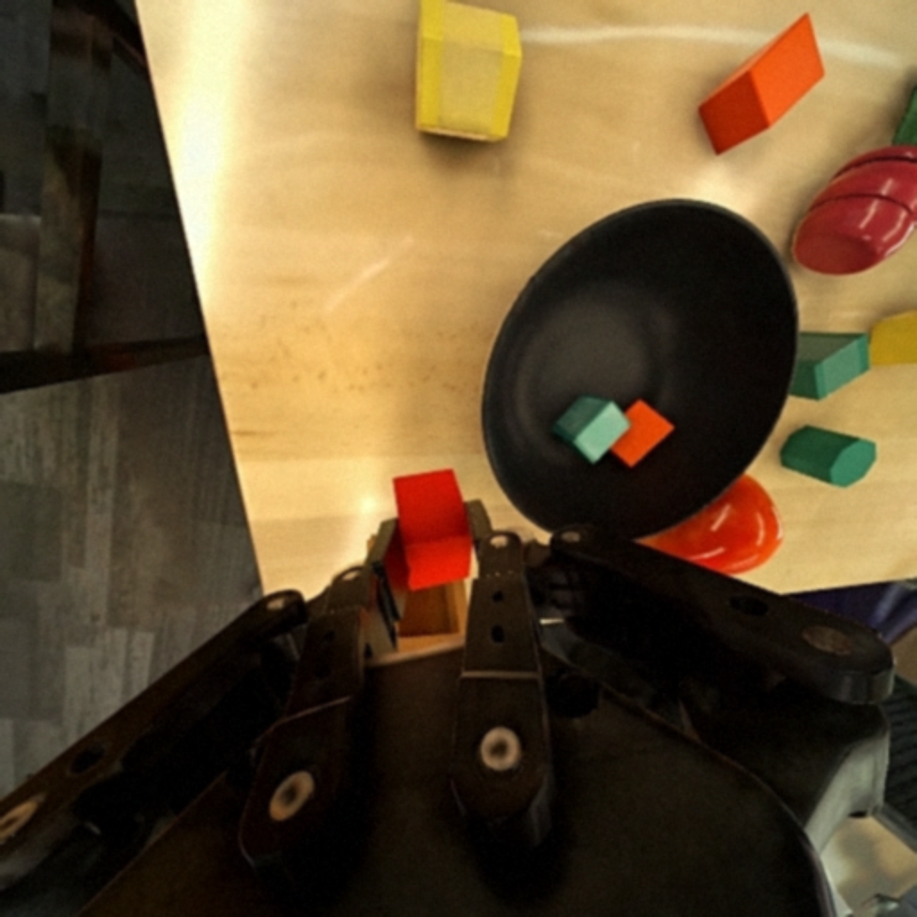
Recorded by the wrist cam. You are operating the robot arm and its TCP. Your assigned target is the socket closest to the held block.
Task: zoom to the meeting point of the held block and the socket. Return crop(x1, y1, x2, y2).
crop(330, 460, 560, 690)
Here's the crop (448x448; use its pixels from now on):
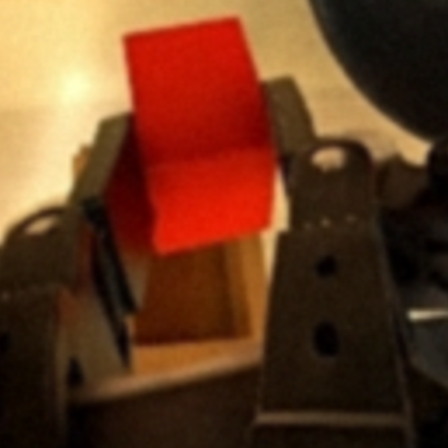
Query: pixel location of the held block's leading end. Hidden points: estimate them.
(200, 174)
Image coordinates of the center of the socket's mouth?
(188, 265)
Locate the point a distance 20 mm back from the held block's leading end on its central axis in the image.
(198, 128)
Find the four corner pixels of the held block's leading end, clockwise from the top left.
(136, 123), (237, 104), (272, 230), (156, 256)
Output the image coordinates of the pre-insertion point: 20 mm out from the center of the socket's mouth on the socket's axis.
(197, 226)
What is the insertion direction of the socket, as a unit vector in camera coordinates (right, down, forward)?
[-0.17, 0.74, 0.65]
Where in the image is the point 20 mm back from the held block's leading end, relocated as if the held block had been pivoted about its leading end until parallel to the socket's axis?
(210, 124)
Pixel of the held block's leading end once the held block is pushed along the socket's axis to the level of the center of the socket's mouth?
(188, 228)
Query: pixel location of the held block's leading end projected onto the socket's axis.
(200, 213)
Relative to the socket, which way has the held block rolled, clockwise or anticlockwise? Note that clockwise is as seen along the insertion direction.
Anticlockwise
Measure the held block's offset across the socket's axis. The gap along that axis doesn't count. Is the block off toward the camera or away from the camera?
away from the camera
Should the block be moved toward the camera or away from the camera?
toward the camera
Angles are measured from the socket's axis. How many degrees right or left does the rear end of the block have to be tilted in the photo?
8° right.
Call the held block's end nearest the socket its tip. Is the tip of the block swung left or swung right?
It's swung right.
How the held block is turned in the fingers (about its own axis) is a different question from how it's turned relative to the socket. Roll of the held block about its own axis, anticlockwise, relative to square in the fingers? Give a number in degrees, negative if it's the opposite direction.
5
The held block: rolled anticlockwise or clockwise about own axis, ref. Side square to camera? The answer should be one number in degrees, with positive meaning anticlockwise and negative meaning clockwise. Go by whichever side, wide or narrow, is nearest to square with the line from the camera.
8
